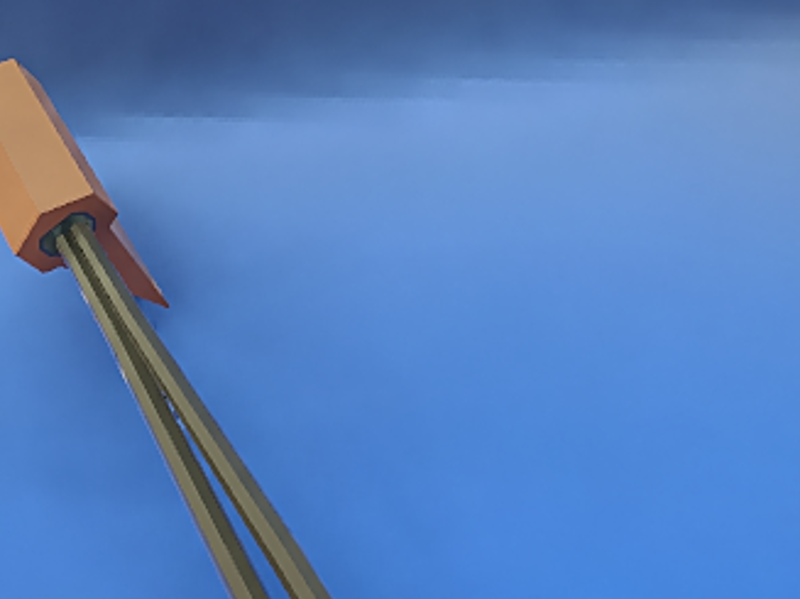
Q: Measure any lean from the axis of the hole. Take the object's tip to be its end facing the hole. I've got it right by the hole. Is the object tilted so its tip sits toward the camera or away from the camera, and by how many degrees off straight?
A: Tip toward the camera, 2.5°
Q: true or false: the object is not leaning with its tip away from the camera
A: true
